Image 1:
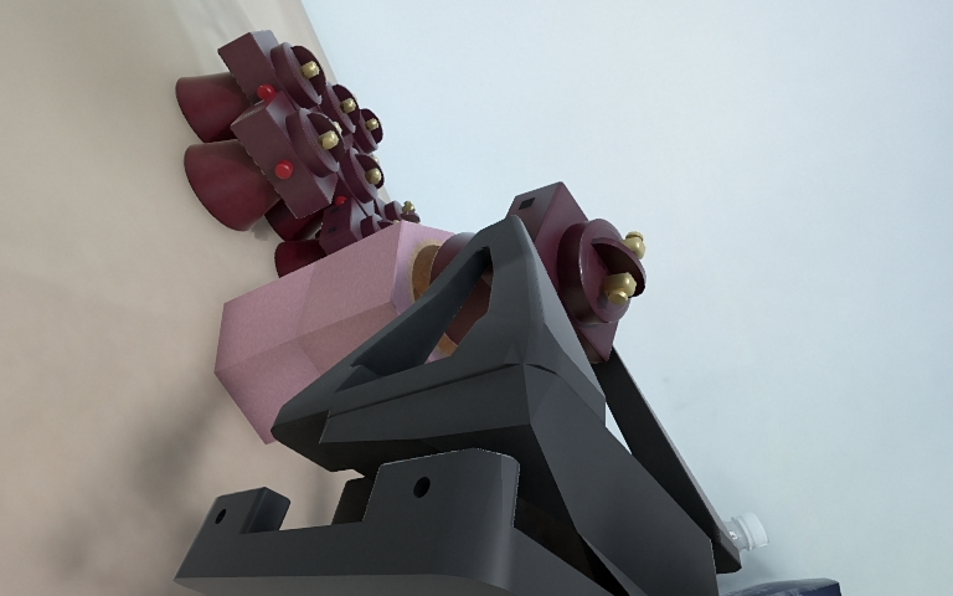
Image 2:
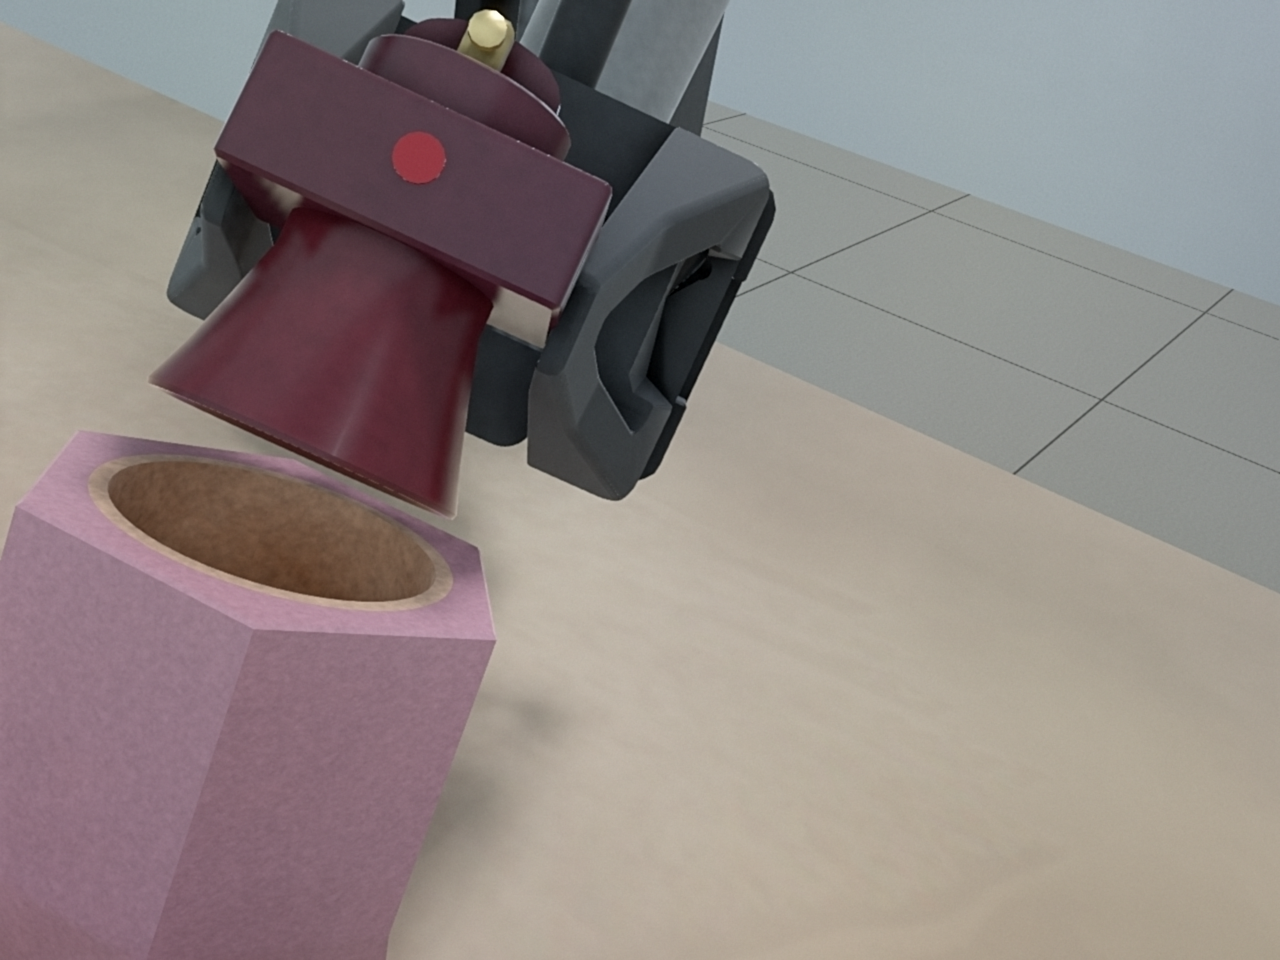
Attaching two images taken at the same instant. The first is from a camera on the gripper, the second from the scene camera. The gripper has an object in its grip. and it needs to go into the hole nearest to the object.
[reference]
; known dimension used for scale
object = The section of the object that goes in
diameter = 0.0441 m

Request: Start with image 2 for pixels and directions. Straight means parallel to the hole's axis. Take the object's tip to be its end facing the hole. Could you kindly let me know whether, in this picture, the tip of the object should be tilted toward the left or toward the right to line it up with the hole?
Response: The tip should be tilted toward the right.
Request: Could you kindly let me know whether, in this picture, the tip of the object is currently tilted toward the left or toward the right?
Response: The tip is tilted toward the left.
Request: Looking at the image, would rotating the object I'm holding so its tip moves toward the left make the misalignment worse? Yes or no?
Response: Yes
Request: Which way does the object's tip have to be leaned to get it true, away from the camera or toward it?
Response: Away
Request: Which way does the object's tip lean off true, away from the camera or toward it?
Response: Toward
